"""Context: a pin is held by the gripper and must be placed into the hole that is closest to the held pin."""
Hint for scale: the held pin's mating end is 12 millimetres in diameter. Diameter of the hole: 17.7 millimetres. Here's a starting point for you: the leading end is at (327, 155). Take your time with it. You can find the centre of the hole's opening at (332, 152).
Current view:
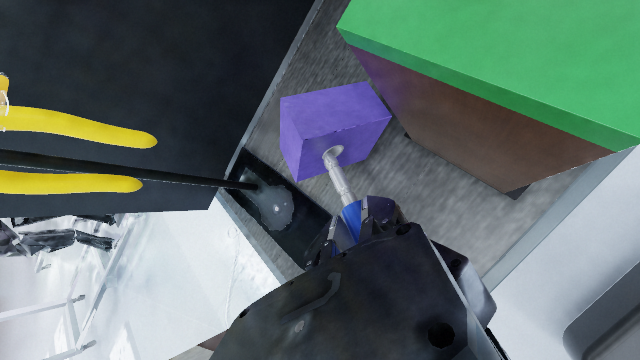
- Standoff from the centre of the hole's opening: 0.8 mm
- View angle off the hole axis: 64°
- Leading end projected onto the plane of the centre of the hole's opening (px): (326, 154)
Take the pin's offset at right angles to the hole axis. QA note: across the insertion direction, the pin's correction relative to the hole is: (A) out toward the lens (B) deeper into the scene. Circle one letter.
B
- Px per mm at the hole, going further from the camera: 0.5
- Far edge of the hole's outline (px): (334, 156)
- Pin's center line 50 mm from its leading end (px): (350, 202)
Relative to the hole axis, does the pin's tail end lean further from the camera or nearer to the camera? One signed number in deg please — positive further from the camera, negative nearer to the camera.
-7
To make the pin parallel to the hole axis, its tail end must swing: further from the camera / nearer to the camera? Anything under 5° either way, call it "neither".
Further
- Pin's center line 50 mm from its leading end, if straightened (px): (353, 203)
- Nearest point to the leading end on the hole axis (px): (333, 153)
